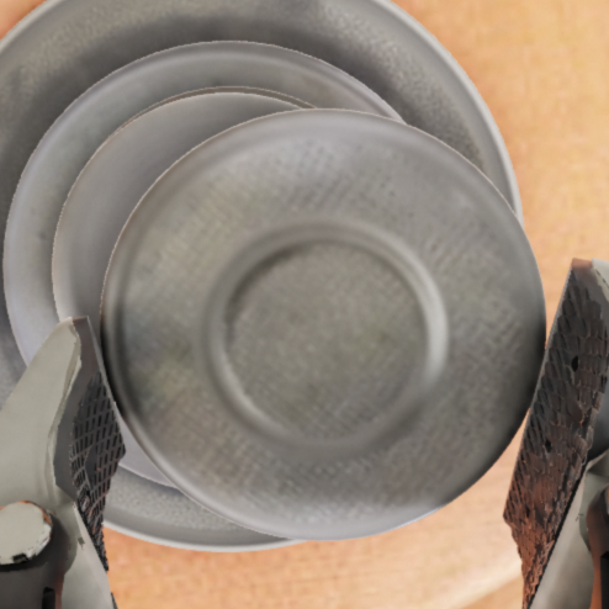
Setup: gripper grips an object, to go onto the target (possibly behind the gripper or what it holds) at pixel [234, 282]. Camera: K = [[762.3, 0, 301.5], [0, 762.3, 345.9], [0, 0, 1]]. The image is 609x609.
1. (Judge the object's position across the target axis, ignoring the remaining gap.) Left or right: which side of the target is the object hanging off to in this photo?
right
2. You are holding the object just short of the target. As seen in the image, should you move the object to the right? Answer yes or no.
No
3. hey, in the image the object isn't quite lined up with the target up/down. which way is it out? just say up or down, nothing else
down
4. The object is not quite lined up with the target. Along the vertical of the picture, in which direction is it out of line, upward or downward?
Downward
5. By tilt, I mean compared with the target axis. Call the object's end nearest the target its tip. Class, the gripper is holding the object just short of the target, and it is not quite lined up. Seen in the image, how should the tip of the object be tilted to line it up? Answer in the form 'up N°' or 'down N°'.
down 3.7°
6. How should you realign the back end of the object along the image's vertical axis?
Tilt it up
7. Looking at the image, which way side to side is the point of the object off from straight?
Right
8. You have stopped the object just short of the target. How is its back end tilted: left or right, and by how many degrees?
Left, 4.4°
